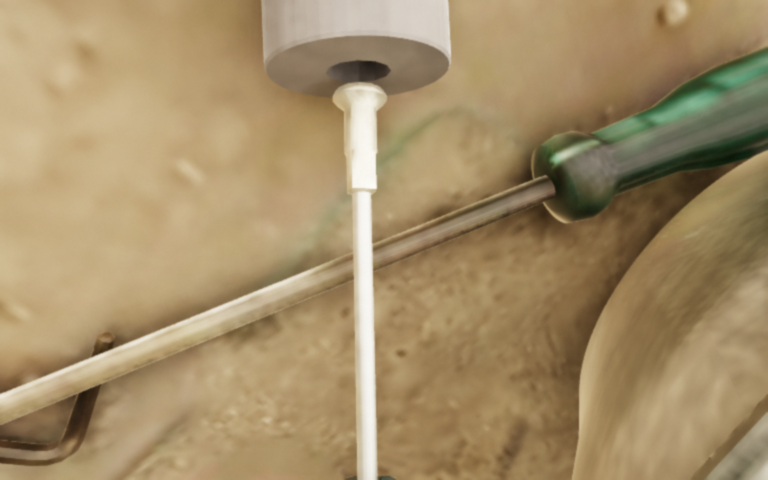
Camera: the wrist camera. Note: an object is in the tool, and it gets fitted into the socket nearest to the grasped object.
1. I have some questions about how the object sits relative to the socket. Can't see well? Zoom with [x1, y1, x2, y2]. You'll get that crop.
[210, 30, 480, 300]
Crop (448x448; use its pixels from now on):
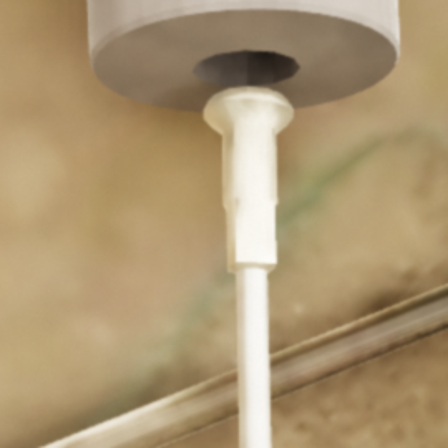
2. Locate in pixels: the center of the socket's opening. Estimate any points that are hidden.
(246, 69)
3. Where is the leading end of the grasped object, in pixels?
(248, 95)
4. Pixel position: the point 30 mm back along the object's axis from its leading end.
(254, 384)
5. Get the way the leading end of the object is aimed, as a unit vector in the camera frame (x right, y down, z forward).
[-0.03, -0.99, 0.15]
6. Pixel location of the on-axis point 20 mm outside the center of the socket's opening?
(255, 270)
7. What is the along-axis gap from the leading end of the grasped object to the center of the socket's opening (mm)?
1 mm
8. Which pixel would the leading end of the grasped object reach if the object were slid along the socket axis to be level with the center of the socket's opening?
(247, 83)
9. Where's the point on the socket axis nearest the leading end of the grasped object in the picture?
(247, 83)
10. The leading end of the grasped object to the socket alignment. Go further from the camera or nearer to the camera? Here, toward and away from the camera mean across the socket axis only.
Nearer
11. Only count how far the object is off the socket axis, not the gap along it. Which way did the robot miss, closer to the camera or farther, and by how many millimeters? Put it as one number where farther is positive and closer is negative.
+4 mm
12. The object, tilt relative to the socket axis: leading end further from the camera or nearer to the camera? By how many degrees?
Further, 6°
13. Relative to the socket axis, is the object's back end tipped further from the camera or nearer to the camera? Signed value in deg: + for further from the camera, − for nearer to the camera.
-6
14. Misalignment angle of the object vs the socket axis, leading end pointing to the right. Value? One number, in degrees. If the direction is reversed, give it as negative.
1
